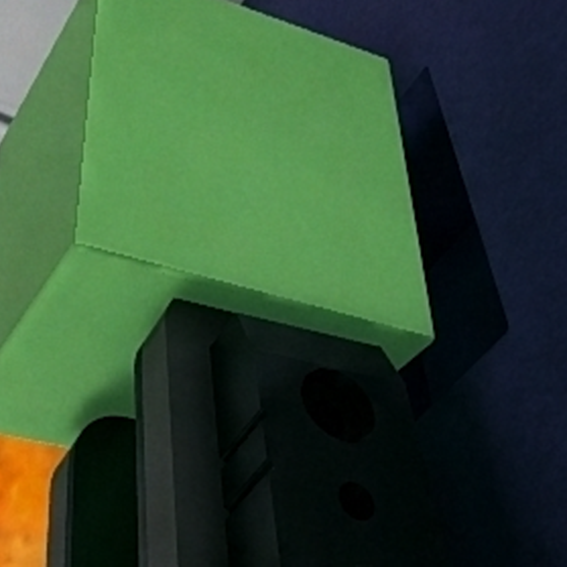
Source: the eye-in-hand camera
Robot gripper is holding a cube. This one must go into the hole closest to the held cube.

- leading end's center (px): (326,269)
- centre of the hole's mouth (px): (371,284)
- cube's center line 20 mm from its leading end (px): (166,224)
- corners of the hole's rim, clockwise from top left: (427,64), (510,329), (310,523), (278,254)
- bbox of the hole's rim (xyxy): [278, 64, 510, 523]
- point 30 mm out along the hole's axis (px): (130,210)
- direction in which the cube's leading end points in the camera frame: [0.89, 0.30, 0.35]
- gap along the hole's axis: 5.6 mm
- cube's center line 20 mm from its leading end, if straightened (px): (167,220)
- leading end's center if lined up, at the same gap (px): (329,271)

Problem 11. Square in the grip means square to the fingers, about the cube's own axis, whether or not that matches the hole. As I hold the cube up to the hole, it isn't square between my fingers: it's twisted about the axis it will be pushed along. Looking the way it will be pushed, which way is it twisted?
Clockwise

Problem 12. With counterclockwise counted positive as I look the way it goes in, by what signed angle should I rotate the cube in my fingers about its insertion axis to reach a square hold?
6.4°

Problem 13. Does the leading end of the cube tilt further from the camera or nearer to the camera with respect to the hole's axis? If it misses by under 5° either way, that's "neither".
neither

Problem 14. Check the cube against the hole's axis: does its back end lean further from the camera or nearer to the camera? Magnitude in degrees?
0.3° nearer

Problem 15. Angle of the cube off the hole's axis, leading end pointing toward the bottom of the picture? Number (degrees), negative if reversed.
-1.3

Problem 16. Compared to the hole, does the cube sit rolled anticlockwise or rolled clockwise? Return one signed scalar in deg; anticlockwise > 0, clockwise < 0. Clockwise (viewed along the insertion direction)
-6.9
